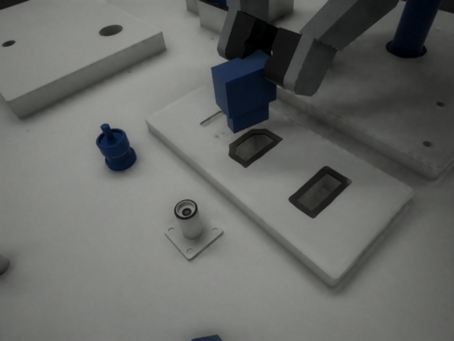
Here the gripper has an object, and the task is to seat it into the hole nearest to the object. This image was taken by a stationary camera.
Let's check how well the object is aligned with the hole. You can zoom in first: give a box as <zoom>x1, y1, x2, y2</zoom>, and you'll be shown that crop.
<zoom>170, 60, 320, 210</zoom>
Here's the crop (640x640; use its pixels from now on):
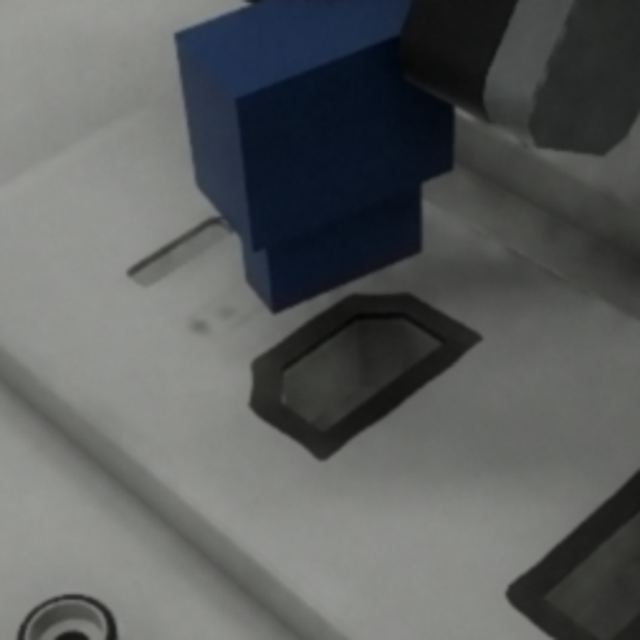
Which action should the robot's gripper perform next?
Shift the object 0.0021 m right and 0.0035 m towards the camera. Then slide it straight in.
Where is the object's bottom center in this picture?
[329, 261]
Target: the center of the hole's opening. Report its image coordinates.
[353, 362]
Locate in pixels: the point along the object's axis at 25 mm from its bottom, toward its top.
[314, 40]
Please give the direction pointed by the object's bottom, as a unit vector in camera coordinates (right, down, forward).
[0.10, 0.64, 0.76]
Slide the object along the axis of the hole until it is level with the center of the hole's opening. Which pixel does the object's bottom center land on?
[332, 340]
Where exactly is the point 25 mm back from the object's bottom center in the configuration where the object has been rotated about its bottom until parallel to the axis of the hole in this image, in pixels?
[319, 40]
